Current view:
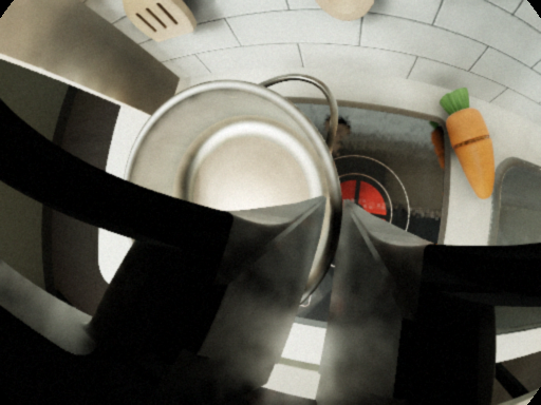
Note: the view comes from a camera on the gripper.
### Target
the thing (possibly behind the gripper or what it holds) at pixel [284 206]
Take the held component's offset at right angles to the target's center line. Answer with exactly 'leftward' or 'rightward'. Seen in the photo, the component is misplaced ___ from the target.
leftward
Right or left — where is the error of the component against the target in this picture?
Left
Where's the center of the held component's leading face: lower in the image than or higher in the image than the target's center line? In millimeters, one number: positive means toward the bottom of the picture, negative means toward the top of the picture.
-3
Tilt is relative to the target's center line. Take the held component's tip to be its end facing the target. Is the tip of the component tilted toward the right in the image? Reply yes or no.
yes
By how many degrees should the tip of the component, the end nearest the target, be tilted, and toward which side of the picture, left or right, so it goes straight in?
2° to the left
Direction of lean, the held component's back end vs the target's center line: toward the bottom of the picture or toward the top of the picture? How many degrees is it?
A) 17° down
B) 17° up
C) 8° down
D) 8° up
C
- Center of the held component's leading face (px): (245, 200)
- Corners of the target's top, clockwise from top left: (176, 106), (443, 123), (414, 331), (152, 271)
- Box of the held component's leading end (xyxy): [186, 127, 321, 271]
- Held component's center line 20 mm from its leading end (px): (232, 203)
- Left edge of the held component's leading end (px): (186, 201)
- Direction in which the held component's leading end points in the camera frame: [0.29, -0.09, 0.95]
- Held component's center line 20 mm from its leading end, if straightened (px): (233, 198)
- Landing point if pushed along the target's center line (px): (262, 203)
